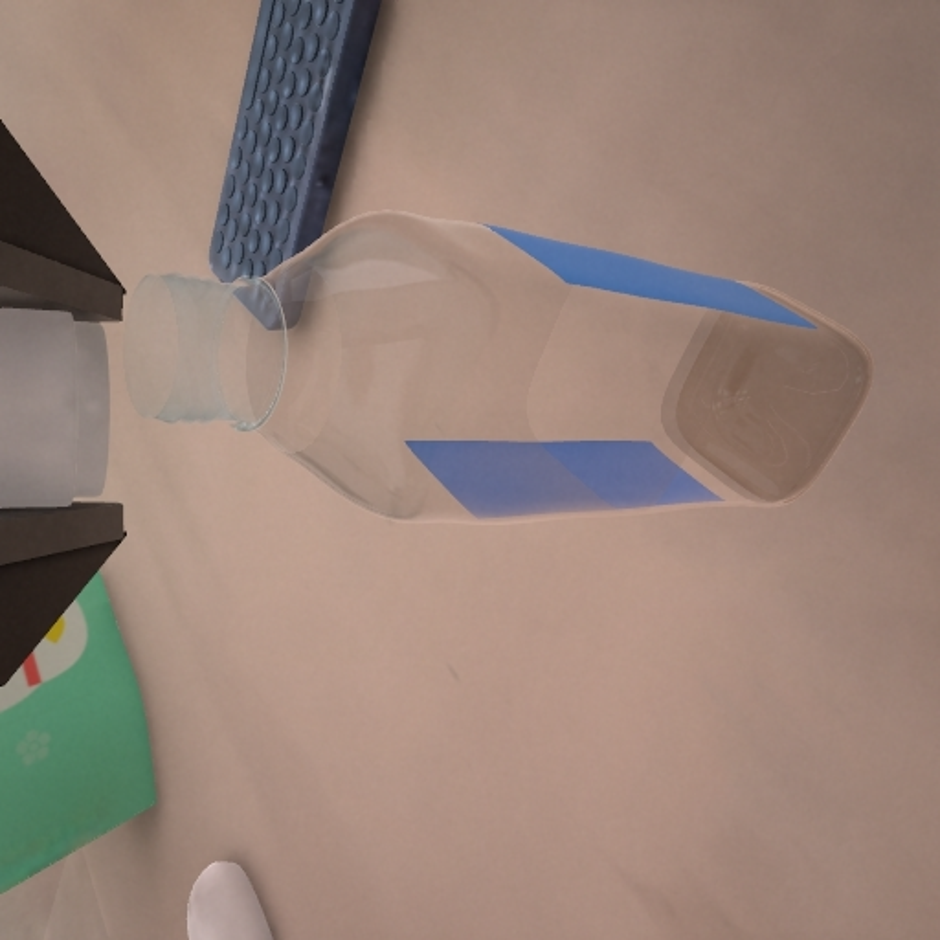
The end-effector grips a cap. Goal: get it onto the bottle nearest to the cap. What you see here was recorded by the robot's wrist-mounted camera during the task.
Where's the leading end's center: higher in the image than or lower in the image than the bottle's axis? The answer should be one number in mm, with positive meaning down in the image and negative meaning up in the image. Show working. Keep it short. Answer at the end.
Leading end at (100, 410), bottle at (160, 348)
Gap along the axis ≈ 10.5 mm
Pushed straight on, it lands at (161, 411)
Its miss has a component of 63.7 px down in the image
Scale that way ≈ 5.71 px/mm
Offset = 63.7 / 5.71 = 11.2 mm
So: +11.2
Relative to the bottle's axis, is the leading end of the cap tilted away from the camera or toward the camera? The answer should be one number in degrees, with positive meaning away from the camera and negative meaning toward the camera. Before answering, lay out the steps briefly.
Leading end at (100, 410)
10 mm back along its center line: (34, 408)
If it were straight, that would be at (36, 408)
The difference has a component of 3.8 px away from the camera
At about 1.76 px/mm, that's 3.8 / 1.76 = 2.2 mm
Its rear end leans asin(2.2 / 10) = 13° that way, so its leading end points toward the camera
So: -13
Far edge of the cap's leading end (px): (91, 407)
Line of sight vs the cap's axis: 84°
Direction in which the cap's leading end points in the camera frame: [0.88, 0.00, 0.47]
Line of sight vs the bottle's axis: 69°
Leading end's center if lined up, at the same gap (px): (99, 343)
